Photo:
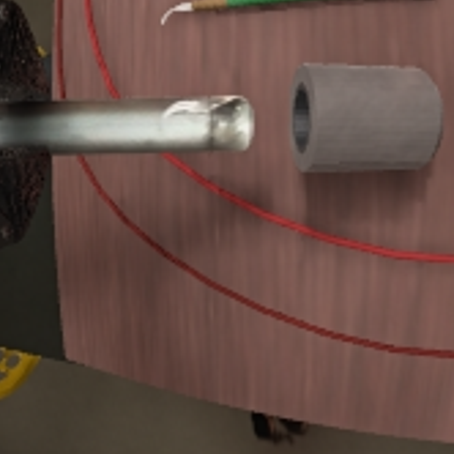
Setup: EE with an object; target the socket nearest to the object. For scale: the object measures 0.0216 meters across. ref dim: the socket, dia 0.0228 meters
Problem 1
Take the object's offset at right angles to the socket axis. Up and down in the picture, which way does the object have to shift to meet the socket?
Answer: Up
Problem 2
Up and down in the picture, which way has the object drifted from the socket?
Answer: Down
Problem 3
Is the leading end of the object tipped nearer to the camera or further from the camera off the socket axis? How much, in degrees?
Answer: 1° further
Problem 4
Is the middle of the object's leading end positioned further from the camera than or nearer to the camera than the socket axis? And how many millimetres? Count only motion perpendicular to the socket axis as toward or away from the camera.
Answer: Hard to tell from this view: somewhere between 6.0 mm further and 23.0 mm further. I'd look again from closer, or from another side.
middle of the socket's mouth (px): (301, 118)
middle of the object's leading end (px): (250, 123)
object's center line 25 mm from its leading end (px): (187, 124)
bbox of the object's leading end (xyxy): [246, 99, 254, 147]
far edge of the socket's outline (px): (293, 118)
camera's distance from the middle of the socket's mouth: 19.8 cm
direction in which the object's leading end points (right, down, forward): [0.99, -0.02, 0.14]
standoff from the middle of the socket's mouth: 18.1 mm
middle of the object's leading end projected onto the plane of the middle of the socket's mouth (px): (294, 123)
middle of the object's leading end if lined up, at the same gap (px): (254, 118)
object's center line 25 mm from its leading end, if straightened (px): (187, 124)
